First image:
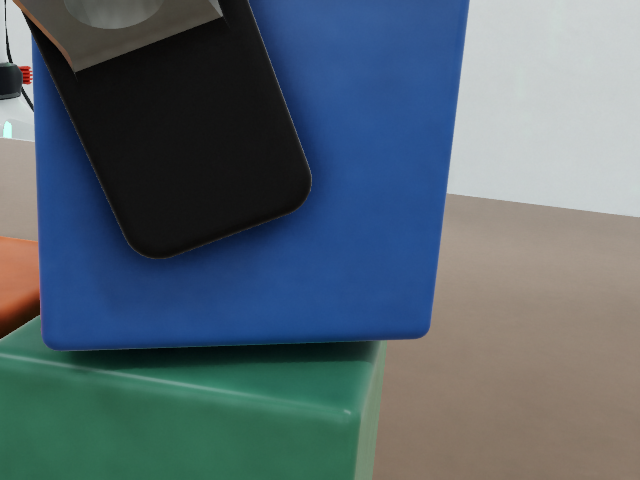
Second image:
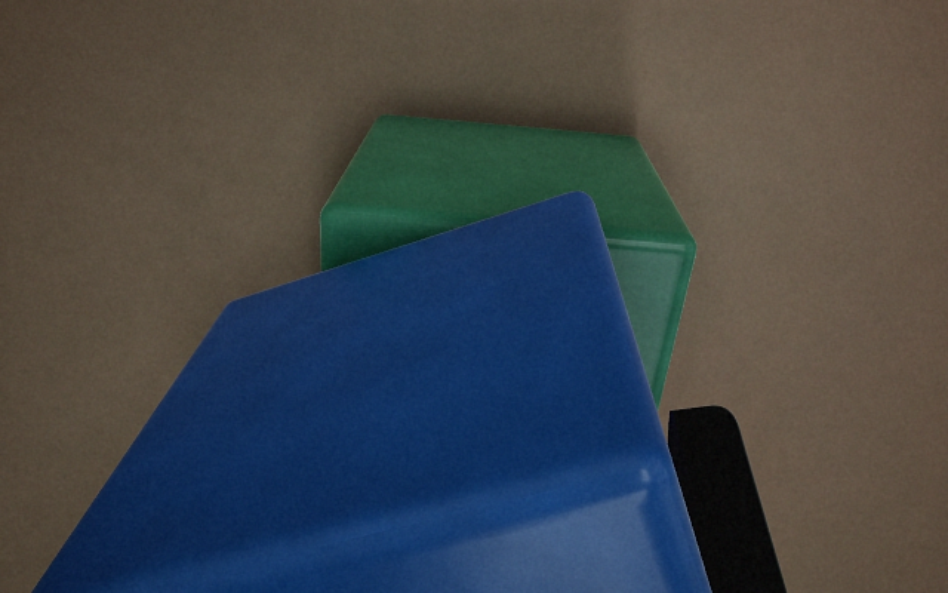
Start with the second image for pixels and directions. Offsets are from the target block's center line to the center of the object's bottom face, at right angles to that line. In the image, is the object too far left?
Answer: Yes
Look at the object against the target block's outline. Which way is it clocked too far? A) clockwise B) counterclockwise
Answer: B
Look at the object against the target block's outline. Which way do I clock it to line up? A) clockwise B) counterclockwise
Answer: A
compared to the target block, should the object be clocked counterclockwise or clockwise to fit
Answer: clockwise
